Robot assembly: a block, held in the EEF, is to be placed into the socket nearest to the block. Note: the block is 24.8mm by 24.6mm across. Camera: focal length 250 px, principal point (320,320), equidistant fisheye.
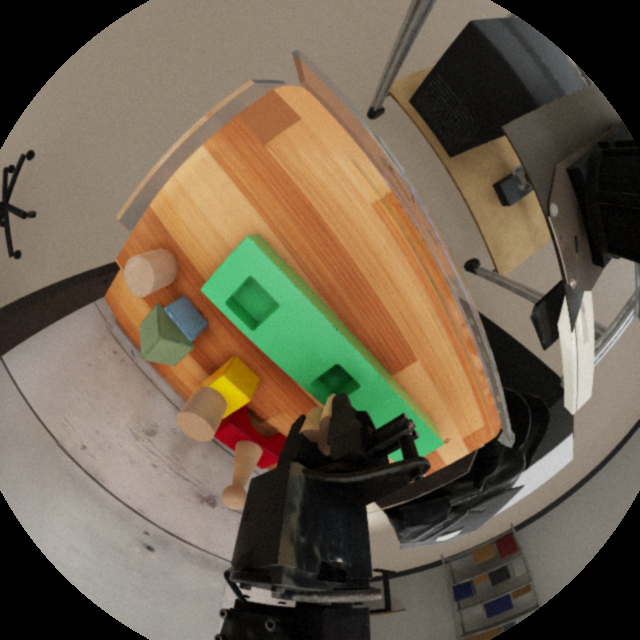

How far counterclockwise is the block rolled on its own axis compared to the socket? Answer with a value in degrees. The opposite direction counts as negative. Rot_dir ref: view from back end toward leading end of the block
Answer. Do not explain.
2

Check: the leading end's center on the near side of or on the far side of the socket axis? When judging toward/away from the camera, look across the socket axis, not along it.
far side

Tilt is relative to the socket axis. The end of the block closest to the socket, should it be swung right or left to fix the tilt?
It should be swung left.

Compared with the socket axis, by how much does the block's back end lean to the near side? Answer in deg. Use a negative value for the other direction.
10

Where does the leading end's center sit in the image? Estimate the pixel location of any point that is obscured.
(332,414)

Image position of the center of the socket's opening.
(335,385)

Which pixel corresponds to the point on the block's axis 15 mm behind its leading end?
(329,427)

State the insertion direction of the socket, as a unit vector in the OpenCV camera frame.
[0.03, -0.38, 0.92]

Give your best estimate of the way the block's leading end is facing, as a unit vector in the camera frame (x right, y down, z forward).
[0.19, -0.21, 0.96]

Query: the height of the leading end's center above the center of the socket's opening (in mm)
17.4

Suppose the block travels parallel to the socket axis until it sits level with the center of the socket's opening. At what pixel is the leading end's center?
(332,398)

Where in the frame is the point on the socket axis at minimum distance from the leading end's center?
(335,401)
